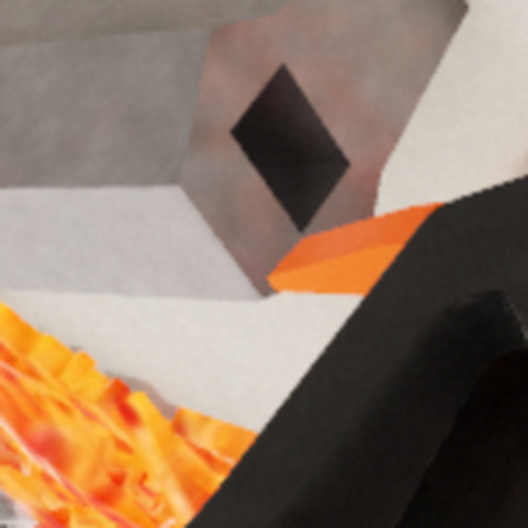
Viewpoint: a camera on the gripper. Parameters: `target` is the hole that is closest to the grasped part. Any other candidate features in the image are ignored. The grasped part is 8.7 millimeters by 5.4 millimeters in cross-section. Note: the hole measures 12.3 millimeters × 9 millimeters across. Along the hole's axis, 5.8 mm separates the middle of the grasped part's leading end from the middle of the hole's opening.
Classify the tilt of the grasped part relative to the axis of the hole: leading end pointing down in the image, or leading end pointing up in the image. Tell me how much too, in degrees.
0°
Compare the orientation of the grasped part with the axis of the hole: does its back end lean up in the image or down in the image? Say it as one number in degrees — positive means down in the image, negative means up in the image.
0
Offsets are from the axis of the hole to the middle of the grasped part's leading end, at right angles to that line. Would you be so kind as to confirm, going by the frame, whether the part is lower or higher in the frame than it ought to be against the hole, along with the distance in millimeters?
Lower, 10 mm
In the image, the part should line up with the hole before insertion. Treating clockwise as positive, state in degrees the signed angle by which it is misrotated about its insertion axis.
+8°
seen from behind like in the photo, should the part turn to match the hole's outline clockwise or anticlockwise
anticlockwise
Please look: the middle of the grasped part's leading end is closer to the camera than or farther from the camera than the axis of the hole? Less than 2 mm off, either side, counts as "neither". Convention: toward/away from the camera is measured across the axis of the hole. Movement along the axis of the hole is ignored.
Closer
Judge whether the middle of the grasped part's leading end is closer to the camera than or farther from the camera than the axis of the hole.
Closer
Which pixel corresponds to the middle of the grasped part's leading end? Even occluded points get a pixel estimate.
(288,262)
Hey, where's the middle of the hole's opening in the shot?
(292,149)
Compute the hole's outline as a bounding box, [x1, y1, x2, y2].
[229, 61, 351, 234]
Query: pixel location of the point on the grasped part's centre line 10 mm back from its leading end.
(377,264)
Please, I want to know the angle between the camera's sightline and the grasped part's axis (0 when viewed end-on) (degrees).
45
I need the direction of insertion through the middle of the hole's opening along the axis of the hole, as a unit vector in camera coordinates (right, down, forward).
[-0.76, -0.04, 0.65]
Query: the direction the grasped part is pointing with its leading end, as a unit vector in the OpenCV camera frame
[-0.76, -0.03, 0.65]
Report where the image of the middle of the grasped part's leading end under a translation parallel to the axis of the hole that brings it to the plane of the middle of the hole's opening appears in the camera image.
(241,261)
